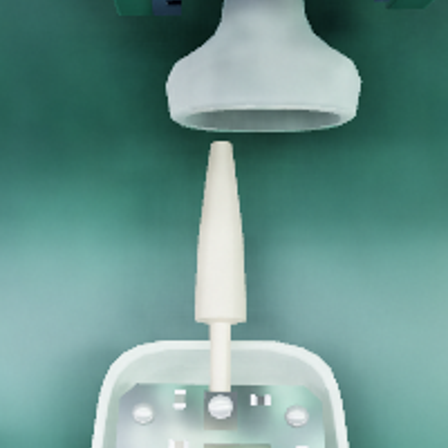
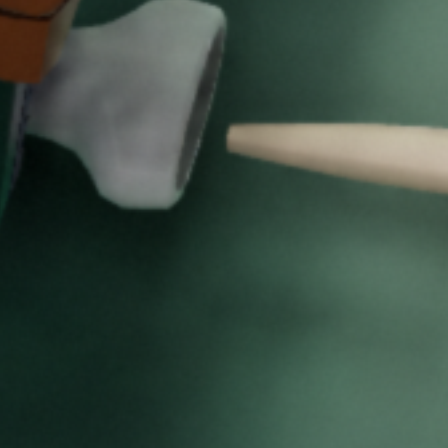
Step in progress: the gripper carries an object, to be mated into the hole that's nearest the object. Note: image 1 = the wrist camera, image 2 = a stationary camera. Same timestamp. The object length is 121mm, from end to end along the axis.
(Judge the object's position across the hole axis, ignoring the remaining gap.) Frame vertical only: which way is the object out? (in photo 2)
Toward the bottom

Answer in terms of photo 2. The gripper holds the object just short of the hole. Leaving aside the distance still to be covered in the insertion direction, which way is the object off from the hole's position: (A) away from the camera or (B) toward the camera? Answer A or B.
B

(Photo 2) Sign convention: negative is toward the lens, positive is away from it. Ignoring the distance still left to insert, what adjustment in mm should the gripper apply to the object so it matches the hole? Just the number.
5.8

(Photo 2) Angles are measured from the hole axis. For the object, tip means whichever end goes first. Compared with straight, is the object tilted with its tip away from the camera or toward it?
It's tilted with its tip away from the camera.

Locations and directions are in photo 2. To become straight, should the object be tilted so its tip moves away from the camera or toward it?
It should be tilted so its tip moves toward the camera.

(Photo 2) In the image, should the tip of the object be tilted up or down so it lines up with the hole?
up

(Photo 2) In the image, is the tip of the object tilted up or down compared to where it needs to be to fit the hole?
down
